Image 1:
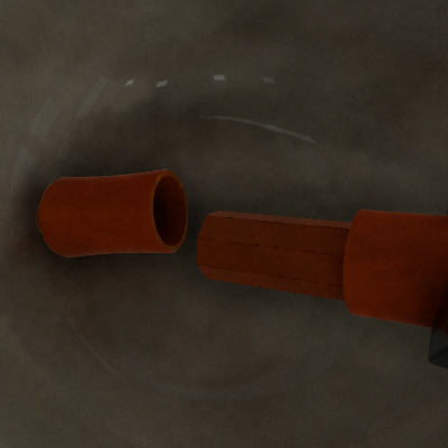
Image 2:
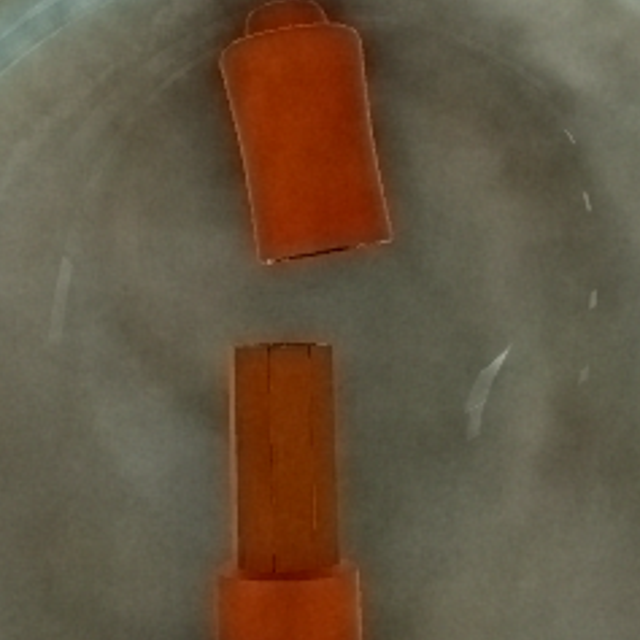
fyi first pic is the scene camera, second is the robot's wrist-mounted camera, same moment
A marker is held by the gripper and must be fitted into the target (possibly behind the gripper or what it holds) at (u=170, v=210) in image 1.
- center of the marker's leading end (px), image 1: x=212, y=244
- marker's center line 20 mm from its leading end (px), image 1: x=316, y=257
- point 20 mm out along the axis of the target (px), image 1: x=263, y=205
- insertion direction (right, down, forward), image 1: [-0.81, 0.08, 0.58]
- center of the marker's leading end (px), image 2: x=279, y=344
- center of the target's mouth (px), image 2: x=326, y=251
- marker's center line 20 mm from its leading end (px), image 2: x=284, y=508
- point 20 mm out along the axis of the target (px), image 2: x=354, y=409
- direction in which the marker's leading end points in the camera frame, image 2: [-0.03, -0.98, 0.19]
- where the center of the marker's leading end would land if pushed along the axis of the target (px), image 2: x=265, y=262
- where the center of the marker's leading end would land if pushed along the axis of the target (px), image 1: x=164, y=245
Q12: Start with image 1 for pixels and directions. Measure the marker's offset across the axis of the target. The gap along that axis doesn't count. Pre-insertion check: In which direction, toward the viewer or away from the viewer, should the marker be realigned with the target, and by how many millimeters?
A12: Away from the viewer, 3.4 mm
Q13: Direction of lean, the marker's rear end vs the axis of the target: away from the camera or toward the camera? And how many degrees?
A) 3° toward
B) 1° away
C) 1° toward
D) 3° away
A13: A
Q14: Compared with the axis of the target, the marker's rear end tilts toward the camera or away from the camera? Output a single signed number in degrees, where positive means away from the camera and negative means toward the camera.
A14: -3
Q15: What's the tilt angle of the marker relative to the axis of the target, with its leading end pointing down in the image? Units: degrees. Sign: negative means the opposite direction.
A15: -8
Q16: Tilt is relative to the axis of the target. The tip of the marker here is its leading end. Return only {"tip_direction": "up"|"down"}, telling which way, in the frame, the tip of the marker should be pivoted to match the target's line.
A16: {"tip_direction": "down"}
